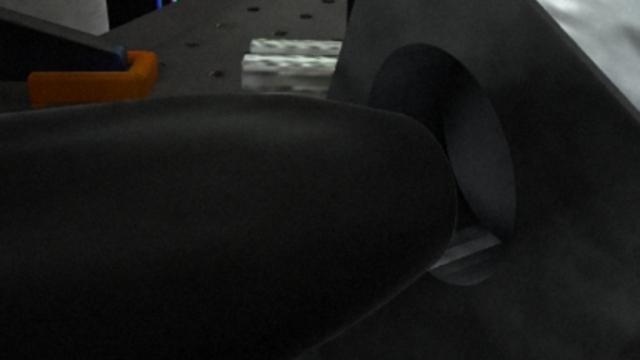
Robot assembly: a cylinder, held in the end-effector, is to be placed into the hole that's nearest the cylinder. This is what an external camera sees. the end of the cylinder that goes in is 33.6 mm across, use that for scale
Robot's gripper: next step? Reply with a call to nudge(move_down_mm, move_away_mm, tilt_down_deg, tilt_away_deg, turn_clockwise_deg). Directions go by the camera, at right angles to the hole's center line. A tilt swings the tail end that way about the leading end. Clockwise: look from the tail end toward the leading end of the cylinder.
nudge(-2.8, -4.0, 3, 7, 0)
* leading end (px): (410, 191)
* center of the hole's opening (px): (434, 165)
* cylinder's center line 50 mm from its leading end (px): (89, 263)
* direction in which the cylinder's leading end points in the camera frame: [0.69, -0.12, 0.71]
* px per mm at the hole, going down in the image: 6.3
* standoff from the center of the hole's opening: 3.0 mm
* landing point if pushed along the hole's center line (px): (425, 186)
